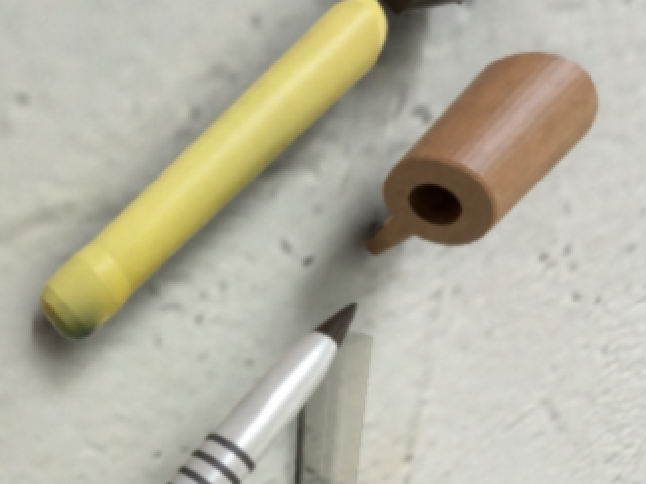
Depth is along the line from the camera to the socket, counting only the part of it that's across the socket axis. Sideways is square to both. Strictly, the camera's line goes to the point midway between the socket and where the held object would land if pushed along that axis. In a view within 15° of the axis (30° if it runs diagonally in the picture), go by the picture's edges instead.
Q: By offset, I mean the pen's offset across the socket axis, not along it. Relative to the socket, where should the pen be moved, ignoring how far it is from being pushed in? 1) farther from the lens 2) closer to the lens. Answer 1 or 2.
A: 1

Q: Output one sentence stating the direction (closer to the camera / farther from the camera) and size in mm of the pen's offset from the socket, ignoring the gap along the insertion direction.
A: The pen is 3.3 mm closer to the camera.

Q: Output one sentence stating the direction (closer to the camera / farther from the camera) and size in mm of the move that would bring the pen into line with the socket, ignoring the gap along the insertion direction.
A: Move it 3.3 mm farther from the camera.

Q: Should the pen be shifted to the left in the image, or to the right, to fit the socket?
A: It should be shifted to the left.

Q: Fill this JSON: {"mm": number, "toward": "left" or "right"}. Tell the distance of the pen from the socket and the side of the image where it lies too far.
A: {"mm": 2.0, "toward": "right"}

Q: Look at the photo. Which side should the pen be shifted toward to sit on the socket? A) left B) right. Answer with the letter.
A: A

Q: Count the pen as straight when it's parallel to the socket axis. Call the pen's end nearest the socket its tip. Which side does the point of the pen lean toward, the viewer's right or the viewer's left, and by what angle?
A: The viewer's left, 3°

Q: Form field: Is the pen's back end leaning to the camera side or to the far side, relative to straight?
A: The back end leans 11° to the camera side.

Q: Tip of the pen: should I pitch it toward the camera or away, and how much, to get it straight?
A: Toward, 11°
